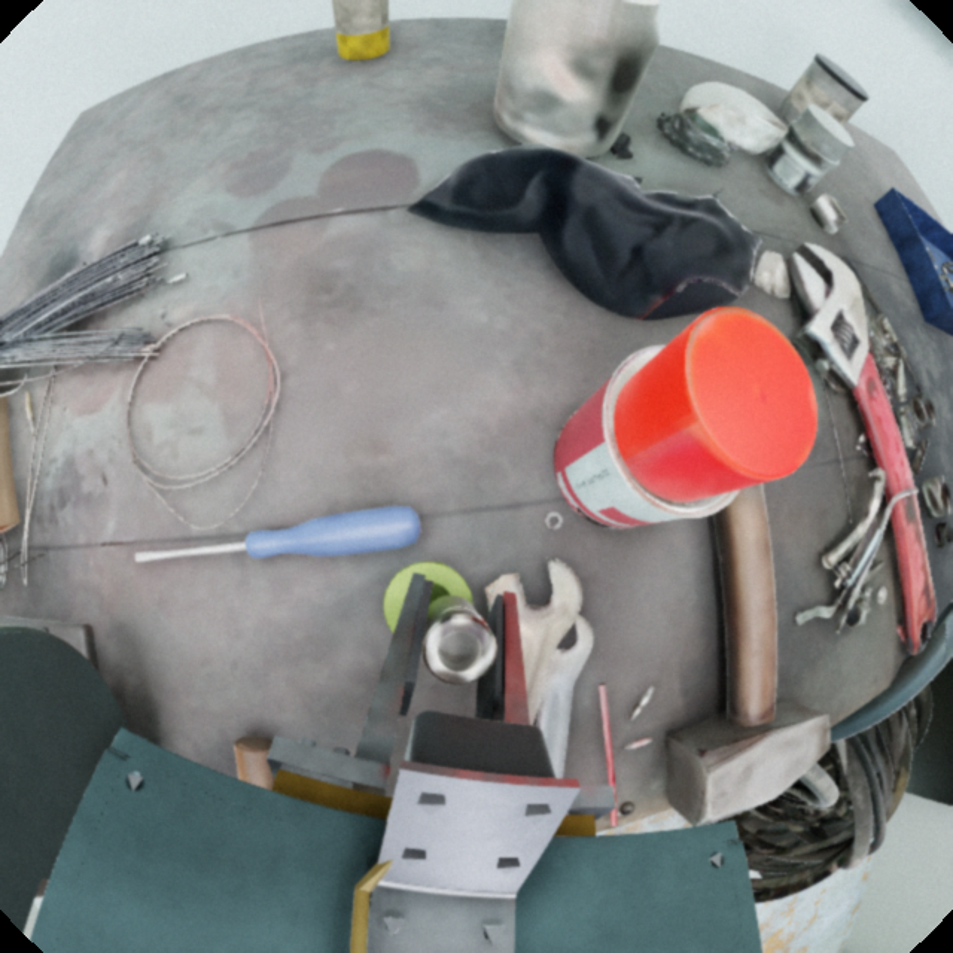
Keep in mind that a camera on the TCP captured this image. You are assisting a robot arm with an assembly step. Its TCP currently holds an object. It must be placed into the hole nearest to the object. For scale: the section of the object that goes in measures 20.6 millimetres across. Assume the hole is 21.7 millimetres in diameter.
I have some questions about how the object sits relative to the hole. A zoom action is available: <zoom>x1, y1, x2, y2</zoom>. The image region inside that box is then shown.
<zoom>380, 520, 540, 680</zoom>
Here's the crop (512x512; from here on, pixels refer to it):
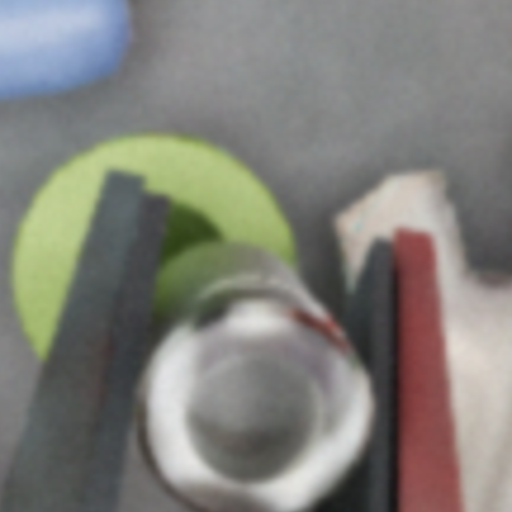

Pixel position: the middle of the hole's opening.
(154, 276)

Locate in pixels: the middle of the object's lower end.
(226, 322)

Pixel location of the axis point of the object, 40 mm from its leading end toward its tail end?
(255, 405)

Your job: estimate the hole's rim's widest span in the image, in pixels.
161 px

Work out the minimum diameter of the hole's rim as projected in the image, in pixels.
156 px

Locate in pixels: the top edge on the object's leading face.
(227, 239)

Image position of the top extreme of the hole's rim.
(154, 196)

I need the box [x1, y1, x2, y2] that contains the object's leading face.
[142, 239, 311, 402]

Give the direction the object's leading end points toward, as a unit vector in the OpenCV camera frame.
[-0.12, 0.12, 0.98]

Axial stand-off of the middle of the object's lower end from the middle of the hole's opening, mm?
Can't tell exactly when looking along the axis: about 13 to 33 mm. A side view would settle it.

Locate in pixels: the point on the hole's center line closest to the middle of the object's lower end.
(151, 296)

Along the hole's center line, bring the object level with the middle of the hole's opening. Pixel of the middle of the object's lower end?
(221, 299)

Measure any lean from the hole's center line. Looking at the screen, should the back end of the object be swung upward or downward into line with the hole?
upward

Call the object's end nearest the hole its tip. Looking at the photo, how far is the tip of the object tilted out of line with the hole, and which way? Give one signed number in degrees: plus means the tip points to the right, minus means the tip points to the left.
-2°

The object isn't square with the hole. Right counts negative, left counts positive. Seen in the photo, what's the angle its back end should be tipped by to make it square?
2°

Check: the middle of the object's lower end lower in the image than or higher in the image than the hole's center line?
lower

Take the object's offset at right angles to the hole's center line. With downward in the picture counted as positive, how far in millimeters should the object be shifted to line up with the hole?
-3 mm
